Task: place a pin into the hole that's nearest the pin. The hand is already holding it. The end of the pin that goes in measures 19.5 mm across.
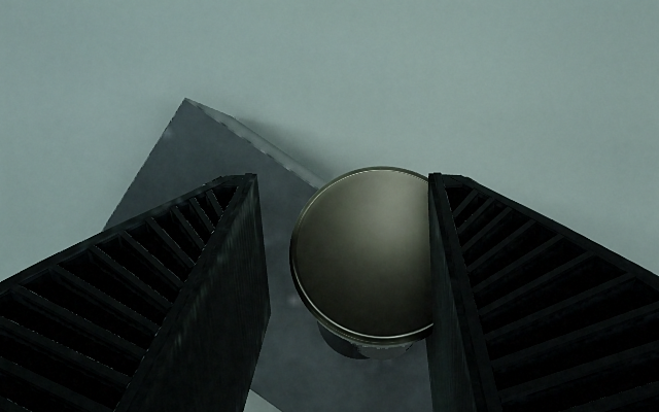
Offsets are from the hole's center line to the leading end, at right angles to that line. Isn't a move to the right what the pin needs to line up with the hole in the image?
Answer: No
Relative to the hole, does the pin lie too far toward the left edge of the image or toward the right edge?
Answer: It lies too far toward the right edge.
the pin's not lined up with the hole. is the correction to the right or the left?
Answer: to the left
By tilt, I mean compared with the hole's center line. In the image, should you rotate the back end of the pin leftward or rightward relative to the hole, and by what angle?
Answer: Rightward, 1.8°
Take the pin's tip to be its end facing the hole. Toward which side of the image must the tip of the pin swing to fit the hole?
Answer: Left
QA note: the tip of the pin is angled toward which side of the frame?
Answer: Right
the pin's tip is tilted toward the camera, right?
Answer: no
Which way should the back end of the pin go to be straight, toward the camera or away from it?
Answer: Away from the camera, by 24.7°.
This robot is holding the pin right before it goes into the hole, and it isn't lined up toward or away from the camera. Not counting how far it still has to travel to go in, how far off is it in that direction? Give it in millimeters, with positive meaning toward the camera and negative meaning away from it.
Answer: +2.0 mm
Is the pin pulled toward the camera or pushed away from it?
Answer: pulled
